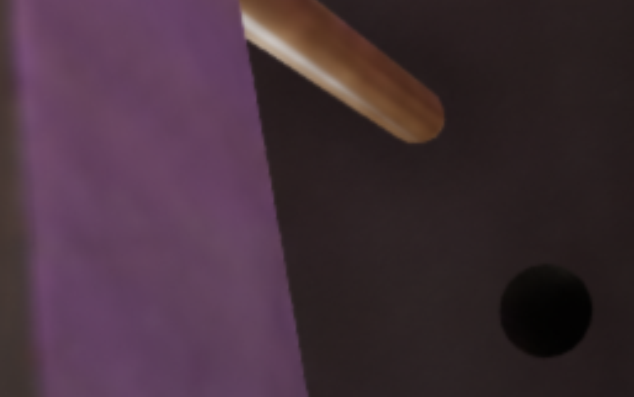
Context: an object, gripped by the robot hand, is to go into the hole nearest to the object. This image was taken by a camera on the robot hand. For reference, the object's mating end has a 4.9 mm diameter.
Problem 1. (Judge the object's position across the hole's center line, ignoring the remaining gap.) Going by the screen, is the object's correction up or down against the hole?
The correction is down on the screen.
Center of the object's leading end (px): (425, 122)
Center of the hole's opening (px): (545, 310)
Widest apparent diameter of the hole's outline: 94 px
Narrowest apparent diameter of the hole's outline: 91 px
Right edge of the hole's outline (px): (591, 301)
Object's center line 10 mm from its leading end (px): (365, 78)
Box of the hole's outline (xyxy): [499, 264, 592, 357]
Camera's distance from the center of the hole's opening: 18.9 cm
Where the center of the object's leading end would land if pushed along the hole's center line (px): (538, 203)
